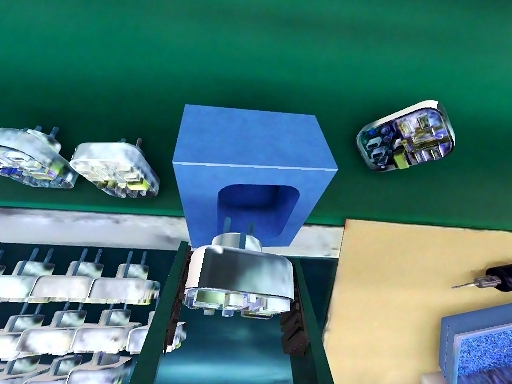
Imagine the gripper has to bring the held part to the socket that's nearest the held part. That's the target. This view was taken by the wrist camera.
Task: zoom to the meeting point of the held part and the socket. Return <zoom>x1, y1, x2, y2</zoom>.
<zoom>140, 140, 350, 350</zoom>
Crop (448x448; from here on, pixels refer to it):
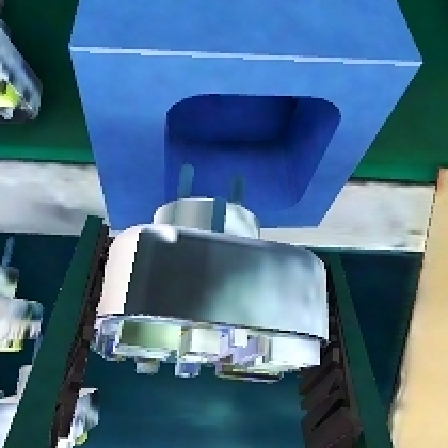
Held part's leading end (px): [213, 169]
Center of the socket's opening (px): [243, 165]
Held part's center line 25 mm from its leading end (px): [206, 235]
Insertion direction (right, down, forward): [-0.08, -0.79, 0.61]
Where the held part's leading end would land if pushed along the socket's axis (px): [213, 165]
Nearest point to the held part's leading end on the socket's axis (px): [243, 169]
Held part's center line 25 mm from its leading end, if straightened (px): [216, 234]
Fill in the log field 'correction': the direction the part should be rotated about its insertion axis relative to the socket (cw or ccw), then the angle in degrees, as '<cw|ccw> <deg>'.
ccw 8.8
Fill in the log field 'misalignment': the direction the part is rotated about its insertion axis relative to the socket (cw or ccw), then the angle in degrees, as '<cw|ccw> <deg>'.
cw 8.8
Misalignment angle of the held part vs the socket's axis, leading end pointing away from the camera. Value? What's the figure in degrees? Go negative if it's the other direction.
-2.2
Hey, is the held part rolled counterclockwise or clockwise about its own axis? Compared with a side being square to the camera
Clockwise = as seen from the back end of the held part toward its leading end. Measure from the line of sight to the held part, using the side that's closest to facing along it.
Clockwise
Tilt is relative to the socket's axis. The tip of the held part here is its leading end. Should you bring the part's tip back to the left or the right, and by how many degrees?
The left, 7.9°
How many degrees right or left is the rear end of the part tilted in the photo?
7.9° left.
